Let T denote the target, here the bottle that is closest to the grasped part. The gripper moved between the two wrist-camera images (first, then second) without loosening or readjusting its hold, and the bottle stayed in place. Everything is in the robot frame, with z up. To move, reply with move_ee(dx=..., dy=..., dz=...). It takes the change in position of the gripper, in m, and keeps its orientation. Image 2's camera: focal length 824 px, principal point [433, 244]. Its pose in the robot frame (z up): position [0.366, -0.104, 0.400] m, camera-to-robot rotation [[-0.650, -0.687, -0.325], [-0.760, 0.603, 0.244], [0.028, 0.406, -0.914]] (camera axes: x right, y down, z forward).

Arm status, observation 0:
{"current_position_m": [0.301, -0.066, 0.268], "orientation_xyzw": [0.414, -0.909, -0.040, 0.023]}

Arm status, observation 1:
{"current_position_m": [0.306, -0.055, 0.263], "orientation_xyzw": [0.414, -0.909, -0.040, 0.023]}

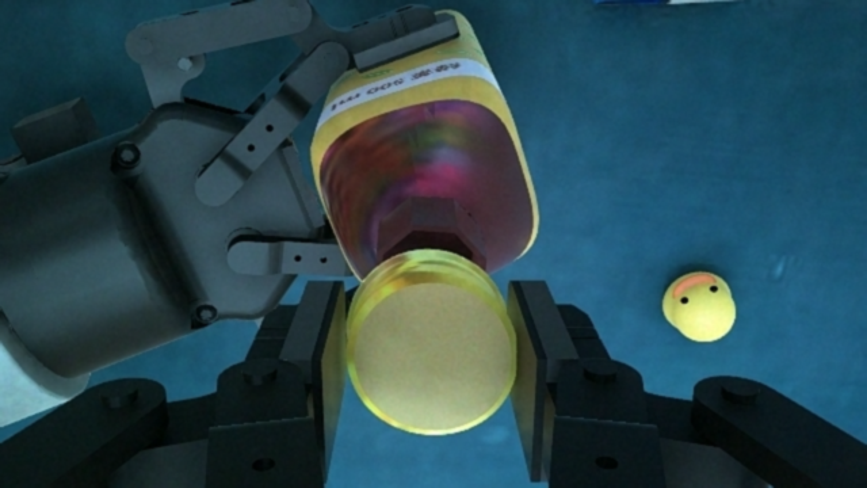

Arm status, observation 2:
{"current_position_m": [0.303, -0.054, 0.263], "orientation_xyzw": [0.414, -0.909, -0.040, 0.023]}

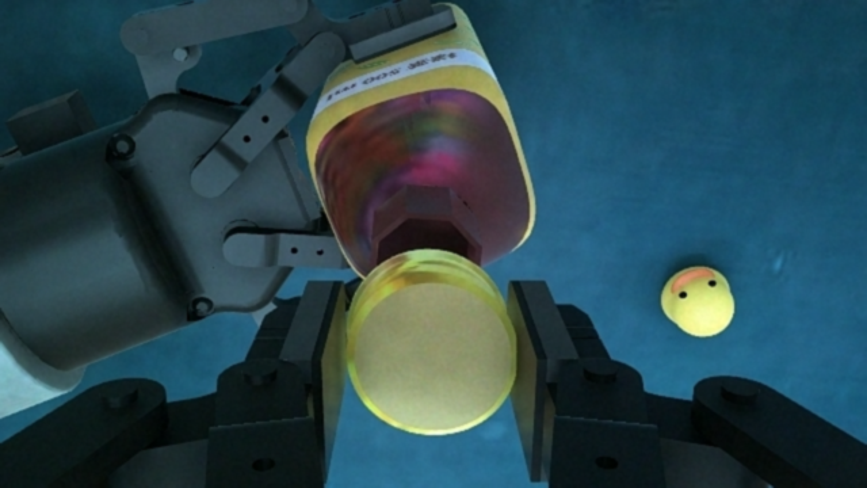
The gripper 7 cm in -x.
move_ee(dx=-0.070, dy=0.000, dz=0.000)

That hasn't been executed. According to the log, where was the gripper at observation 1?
[0.306, -0.055, 0.263]

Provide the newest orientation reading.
[0.414, -0.909, -0.040, 0.023]

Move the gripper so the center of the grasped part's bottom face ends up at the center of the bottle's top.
move_ee(dx=0.002, dy=-0.002, dz=-0.025)
